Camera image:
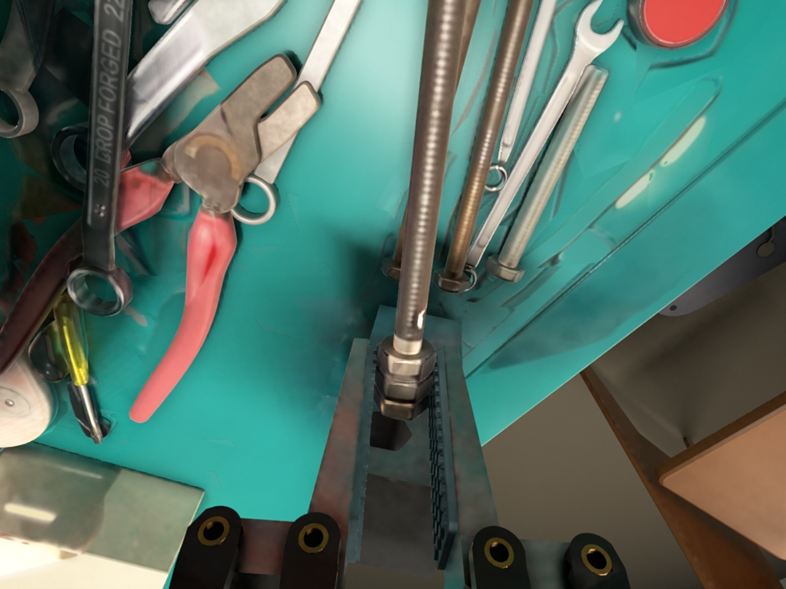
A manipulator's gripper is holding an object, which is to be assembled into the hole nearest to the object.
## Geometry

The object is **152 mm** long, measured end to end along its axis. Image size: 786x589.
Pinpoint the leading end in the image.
(400, 403)
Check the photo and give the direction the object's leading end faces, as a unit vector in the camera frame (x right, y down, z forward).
[-0.09, 0.89, 0.44]
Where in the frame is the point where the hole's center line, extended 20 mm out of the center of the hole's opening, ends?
(394, 391)
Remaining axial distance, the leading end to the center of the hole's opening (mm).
24.3 mm
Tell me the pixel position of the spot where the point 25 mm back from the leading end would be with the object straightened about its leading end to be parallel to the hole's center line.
(415, 344)
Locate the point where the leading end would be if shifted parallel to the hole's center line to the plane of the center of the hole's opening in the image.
(388, 452)
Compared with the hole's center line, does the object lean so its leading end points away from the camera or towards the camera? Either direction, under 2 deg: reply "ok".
Towards
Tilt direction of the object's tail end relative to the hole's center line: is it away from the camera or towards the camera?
Away
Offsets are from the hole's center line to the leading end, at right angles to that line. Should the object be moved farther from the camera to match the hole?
Yes
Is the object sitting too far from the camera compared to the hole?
No
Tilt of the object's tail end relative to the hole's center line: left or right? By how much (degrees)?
6 deg left
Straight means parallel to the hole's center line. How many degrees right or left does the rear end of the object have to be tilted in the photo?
6° right.
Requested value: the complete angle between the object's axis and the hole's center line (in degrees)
6
